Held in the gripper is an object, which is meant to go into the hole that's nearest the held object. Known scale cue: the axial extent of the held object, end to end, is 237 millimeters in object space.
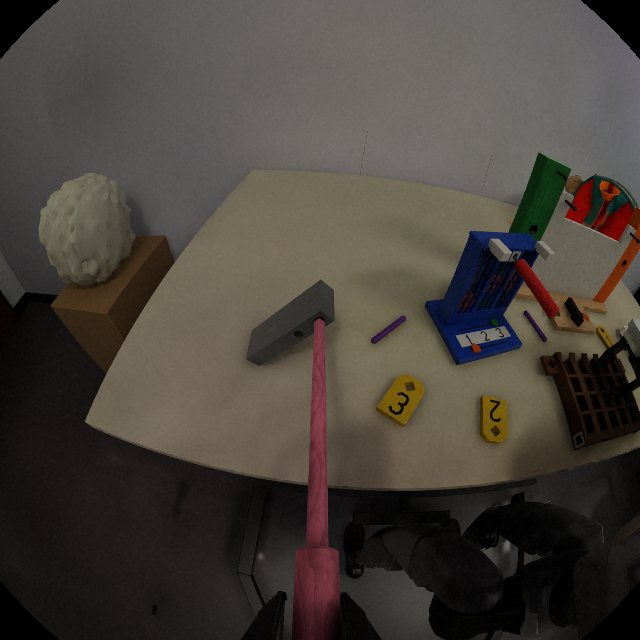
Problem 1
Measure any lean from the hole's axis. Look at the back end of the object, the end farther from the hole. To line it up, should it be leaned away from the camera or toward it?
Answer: Away

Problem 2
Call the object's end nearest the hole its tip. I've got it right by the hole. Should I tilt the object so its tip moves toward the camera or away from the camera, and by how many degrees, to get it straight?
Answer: Tip toward the camera, 19.8°

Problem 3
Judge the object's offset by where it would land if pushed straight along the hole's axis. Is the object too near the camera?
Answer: Yes
